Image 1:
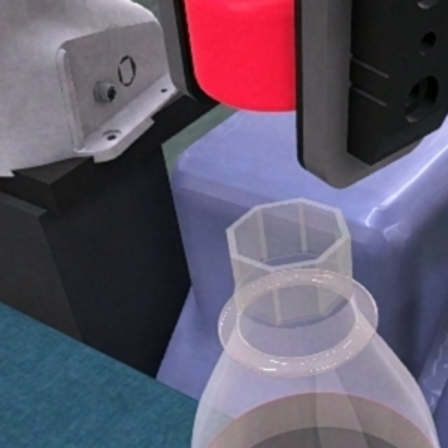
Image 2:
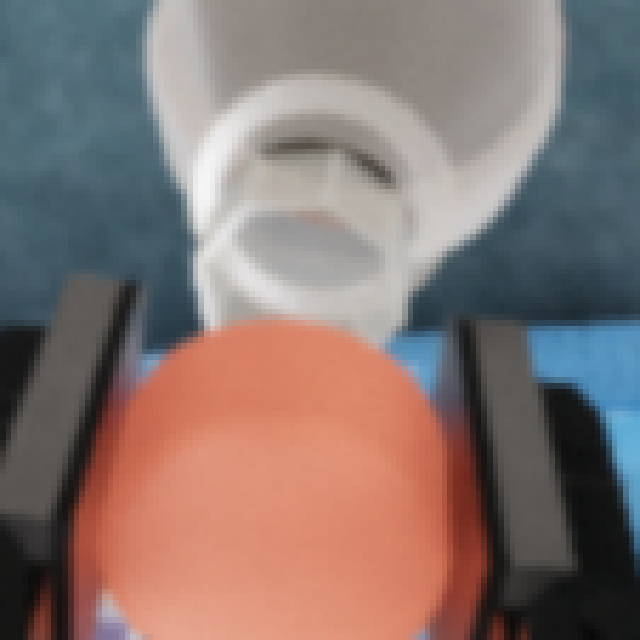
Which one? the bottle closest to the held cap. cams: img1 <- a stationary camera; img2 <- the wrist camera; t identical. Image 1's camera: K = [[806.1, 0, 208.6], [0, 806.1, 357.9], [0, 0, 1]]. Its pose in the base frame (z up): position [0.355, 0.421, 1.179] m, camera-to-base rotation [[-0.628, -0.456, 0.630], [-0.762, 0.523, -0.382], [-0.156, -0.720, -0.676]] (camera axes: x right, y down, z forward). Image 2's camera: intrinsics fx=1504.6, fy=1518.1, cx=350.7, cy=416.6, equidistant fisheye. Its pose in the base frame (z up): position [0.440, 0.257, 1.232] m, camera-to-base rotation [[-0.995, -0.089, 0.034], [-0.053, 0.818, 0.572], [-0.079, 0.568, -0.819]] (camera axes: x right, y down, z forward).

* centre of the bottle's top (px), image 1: (286, 232)
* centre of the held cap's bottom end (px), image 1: (285, 70)
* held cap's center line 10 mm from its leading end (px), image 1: (282, 8)
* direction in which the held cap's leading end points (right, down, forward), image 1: [0.12, 0.69, 0.71]
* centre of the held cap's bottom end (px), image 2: (282, 450)
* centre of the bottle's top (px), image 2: (299, 293)
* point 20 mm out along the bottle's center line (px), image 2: (277, 396)
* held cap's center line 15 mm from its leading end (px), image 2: (273, 558)
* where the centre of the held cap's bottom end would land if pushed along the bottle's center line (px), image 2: (316, 278)
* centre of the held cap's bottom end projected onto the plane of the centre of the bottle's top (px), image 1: (301, 230)
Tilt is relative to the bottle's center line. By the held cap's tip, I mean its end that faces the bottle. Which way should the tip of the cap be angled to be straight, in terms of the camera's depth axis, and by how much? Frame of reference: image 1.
Toward the camera, 3°
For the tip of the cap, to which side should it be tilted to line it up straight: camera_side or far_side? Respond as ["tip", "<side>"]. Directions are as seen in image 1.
["tip", "camera_side"]
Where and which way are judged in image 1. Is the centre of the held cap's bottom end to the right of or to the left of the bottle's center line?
right
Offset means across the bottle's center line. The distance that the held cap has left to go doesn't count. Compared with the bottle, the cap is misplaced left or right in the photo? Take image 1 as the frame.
Right
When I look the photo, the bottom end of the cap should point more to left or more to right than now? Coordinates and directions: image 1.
right
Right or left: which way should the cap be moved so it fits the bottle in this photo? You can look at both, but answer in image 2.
left
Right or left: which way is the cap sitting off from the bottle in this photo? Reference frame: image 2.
right
